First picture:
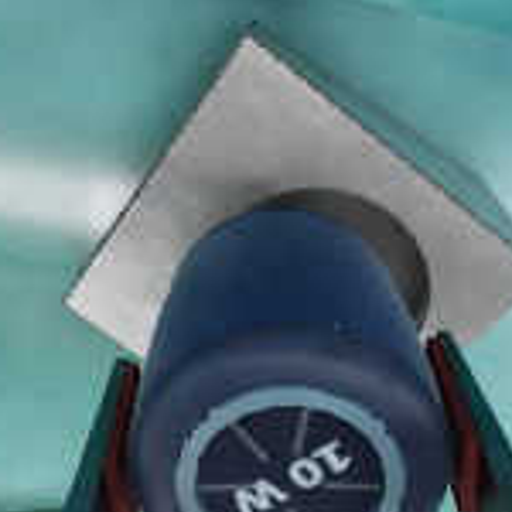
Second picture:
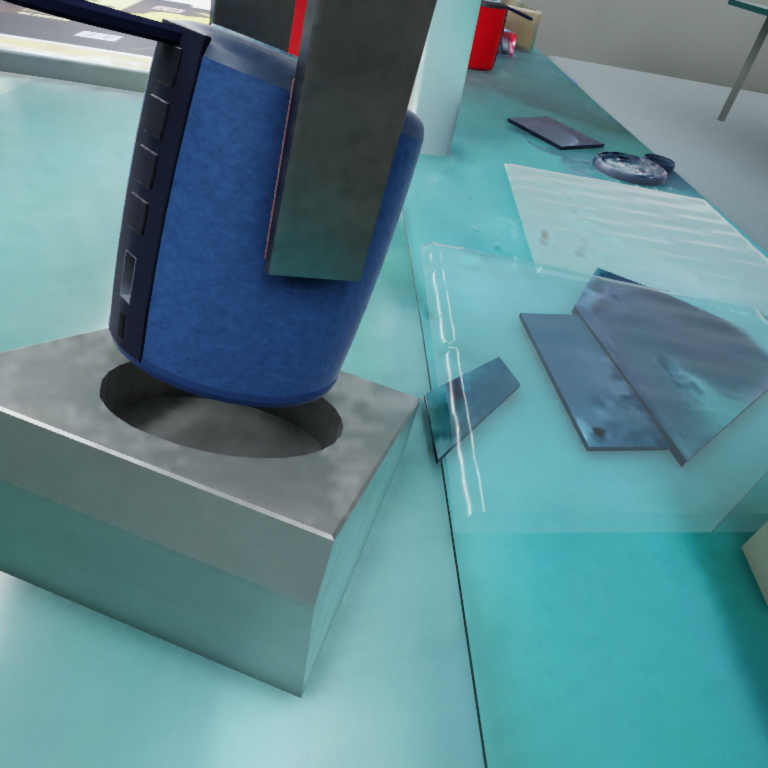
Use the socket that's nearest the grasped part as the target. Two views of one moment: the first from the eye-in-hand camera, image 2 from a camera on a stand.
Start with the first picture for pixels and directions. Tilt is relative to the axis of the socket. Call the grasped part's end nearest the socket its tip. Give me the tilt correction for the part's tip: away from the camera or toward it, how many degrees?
Toward the camera, 2.5°

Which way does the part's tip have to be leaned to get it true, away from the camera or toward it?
Toward

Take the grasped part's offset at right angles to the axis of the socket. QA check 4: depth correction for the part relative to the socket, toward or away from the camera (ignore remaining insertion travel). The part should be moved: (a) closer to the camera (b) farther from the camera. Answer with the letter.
a

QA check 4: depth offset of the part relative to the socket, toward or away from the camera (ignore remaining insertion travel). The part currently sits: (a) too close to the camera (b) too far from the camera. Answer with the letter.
b

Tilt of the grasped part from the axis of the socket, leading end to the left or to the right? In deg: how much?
7.7° left

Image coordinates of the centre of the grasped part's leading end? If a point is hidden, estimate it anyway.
(279, 313)

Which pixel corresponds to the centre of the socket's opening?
(316, 295)

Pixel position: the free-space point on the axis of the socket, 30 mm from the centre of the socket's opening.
(309, 336)

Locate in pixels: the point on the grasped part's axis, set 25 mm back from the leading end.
(281, 349)

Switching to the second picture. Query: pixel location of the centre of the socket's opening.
(228, 400)

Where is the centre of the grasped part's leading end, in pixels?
(229, 348)

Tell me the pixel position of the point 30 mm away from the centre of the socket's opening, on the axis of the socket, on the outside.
(247, 312)

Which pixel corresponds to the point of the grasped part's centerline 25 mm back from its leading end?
(248, 279)

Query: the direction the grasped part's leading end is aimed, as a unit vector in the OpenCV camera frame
[-0.34, 0.85, 0.40]

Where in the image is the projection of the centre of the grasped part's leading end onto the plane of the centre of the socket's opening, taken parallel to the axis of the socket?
(221, 386)

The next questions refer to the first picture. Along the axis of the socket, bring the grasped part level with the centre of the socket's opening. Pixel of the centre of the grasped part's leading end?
(284, 295)
